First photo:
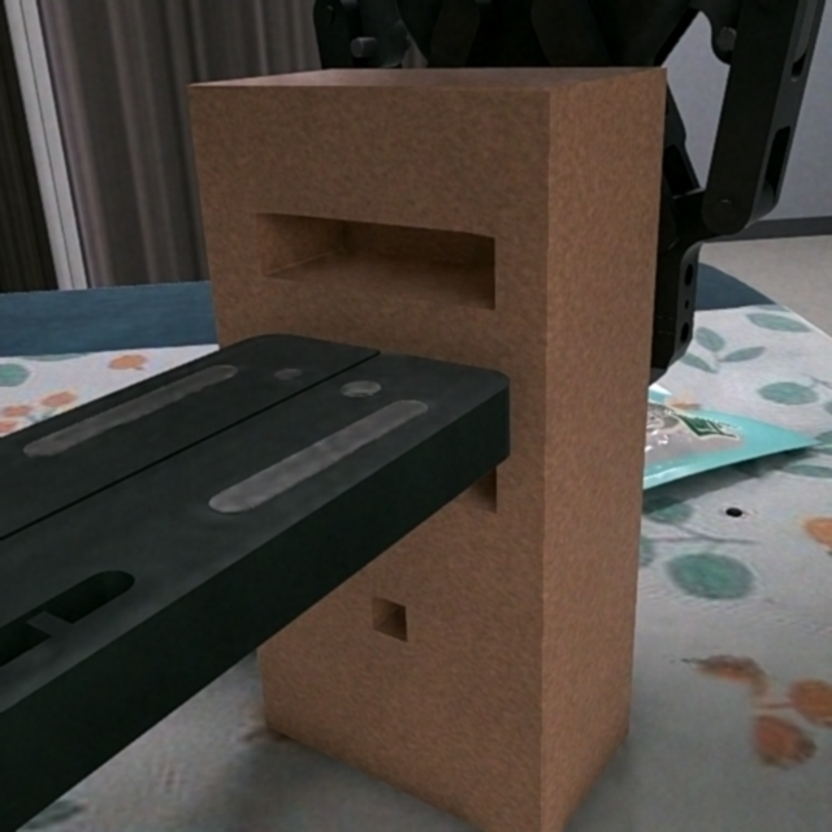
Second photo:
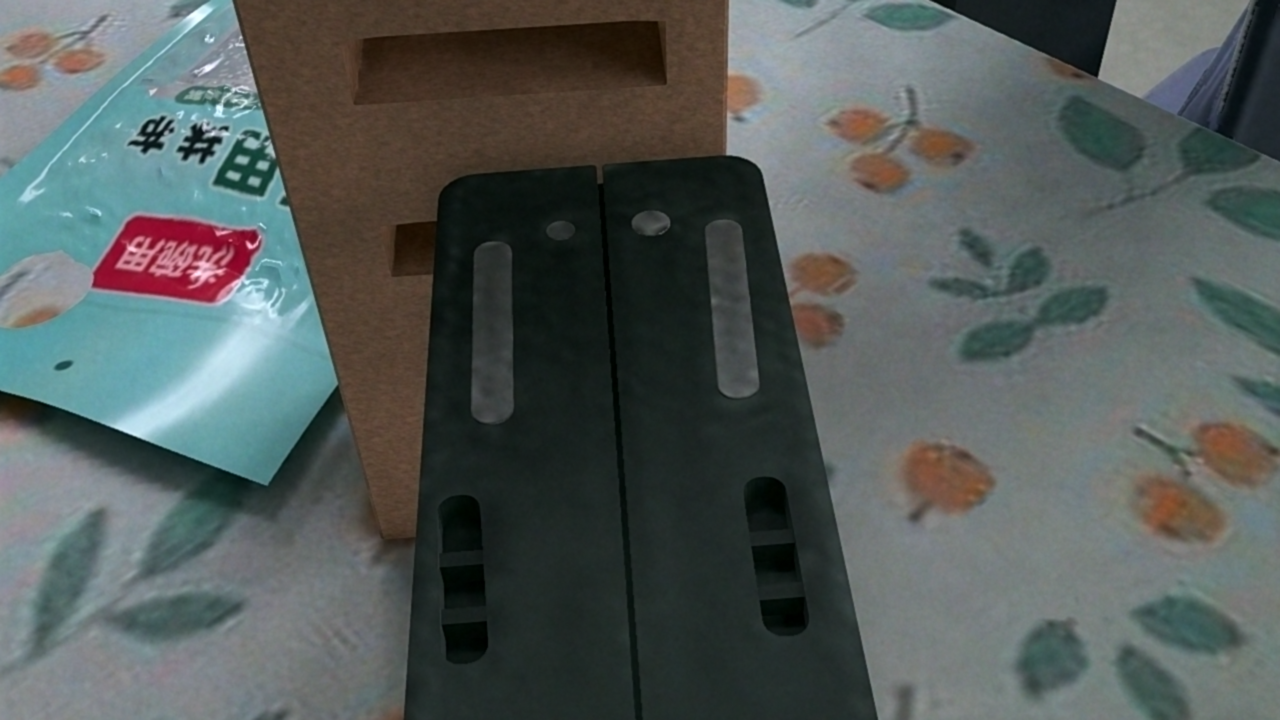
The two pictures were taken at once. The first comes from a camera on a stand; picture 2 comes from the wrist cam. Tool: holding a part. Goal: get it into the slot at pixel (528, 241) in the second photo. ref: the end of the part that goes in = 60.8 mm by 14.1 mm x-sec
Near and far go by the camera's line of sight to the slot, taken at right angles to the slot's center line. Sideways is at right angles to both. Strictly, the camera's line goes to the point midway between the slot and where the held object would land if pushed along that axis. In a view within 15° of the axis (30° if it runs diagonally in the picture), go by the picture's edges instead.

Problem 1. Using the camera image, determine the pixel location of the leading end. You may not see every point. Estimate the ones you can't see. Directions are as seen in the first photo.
(386, 383)
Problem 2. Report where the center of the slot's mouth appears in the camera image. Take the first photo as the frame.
(378, 452)
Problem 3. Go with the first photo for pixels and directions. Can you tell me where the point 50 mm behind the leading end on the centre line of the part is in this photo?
(196, 486)
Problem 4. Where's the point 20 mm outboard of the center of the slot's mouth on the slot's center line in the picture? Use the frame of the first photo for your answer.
(322, 487)
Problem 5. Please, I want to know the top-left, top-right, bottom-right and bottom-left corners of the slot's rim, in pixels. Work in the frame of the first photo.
(274, 397), (496, 450), (497, 514), (280, 453)
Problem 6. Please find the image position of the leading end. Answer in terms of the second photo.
(601, 192)
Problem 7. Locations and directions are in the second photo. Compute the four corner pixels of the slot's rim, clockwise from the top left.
(379, 224), (669, 205), (670, 258), (391, 277)
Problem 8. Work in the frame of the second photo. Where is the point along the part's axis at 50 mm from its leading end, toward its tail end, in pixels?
(614, 377)
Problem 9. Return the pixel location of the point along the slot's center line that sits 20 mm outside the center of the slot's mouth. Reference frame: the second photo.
(528, 304)
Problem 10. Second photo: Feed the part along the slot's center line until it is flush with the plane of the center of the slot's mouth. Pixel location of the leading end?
(597, 140)
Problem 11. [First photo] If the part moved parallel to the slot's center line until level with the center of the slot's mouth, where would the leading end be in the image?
(435, 357)
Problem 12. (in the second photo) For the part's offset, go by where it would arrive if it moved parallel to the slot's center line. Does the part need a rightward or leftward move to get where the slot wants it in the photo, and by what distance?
Leftward, 15.3 mm
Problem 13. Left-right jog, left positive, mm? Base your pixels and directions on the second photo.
15.3 mm
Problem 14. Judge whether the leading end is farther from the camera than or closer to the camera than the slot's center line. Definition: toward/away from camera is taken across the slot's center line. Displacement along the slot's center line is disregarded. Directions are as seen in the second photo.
Closer
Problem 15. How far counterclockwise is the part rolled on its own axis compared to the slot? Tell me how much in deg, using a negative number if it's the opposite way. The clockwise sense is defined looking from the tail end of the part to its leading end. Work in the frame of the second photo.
0.7
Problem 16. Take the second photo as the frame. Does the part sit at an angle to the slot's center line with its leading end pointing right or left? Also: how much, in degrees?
0.0 degrees
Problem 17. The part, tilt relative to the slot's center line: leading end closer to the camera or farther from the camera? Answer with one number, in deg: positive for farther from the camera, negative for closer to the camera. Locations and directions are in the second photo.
-0.1
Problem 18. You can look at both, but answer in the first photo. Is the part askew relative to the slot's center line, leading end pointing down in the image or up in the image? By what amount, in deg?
Up, 0.1 degrees
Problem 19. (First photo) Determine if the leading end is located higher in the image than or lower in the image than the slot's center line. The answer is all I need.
Higher
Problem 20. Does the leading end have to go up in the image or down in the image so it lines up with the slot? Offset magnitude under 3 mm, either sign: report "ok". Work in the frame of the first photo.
Down
